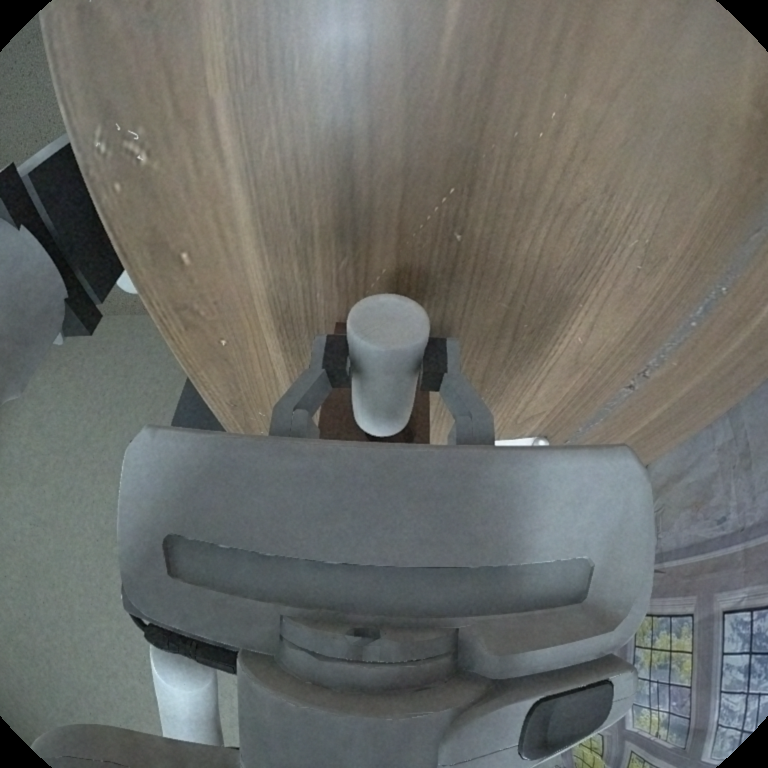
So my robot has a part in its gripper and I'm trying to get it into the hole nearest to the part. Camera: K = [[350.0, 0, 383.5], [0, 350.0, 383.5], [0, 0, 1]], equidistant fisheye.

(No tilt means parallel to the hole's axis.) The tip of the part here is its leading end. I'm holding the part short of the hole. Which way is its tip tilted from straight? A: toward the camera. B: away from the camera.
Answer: B
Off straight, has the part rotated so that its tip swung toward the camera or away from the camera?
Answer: Away from the camera
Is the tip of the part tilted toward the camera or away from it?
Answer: away
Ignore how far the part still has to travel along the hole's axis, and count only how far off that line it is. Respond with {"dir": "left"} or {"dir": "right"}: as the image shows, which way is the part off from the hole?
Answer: {"dir": "left"}
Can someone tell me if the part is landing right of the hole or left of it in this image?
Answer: It's landing left of it.
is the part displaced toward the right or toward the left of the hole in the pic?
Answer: toward the left
